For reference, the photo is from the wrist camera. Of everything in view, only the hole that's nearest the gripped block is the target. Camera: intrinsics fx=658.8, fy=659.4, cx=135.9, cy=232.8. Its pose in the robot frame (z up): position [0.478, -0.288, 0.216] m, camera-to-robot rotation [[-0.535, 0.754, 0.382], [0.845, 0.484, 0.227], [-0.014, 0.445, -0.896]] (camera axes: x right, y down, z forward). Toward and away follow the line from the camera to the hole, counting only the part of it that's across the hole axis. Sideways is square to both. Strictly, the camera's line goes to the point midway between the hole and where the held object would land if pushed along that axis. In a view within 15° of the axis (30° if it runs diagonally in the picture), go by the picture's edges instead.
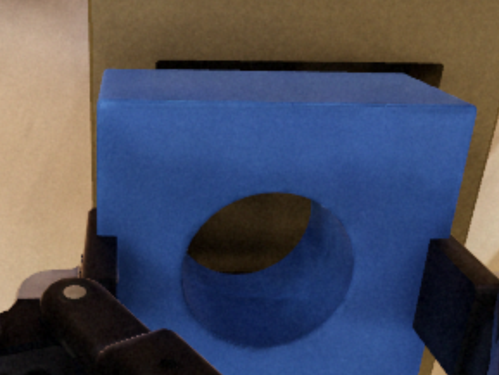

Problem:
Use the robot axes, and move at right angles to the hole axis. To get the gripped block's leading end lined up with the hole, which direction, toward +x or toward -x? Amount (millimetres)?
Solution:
7 mm -x
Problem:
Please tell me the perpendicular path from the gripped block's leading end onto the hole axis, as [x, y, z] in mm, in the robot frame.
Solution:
[-6.8, 12.1, 0.0]
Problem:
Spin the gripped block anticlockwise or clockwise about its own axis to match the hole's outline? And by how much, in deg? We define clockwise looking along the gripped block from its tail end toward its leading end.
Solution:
0.6° anticlockwise
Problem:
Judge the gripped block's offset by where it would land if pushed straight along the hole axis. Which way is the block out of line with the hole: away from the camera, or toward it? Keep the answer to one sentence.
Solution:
It is out of line toward the camera.
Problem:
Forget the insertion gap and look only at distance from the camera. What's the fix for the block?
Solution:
Move it away from the camera.
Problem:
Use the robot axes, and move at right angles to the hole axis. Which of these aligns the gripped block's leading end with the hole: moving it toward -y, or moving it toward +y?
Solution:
+y
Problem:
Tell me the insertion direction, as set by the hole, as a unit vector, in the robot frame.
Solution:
[0.00, 0.00, -1.00]
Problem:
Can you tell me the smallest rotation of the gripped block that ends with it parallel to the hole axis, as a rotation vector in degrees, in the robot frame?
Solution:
[0, 4, 0]
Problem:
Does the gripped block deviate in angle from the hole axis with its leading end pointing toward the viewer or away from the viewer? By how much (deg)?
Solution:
2.0° away
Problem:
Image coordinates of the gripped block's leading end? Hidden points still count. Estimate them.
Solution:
(242, 212)
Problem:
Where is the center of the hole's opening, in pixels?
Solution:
(283, 194)
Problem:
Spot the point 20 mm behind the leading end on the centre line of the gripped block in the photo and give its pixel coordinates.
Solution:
(256, 243)
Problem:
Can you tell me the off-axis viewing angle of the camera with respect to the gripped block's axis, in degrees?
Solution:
23.8
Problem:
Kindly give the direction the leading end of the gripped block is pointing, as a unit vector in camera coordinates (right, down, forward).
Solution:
[-0.02, -0.40, 0.92]
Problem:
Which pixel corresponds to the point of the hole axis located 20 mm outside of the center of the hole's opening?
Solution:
(298, 224)
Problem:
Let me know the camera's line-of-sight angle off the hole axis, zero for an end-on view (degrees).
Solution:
25.7
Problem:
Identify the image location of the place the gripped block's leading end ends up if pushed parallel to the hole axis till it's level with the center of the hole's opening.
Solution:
(236, 192)
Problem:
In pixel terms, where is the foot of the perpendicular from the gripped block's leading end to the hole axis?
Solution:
(293, 215)
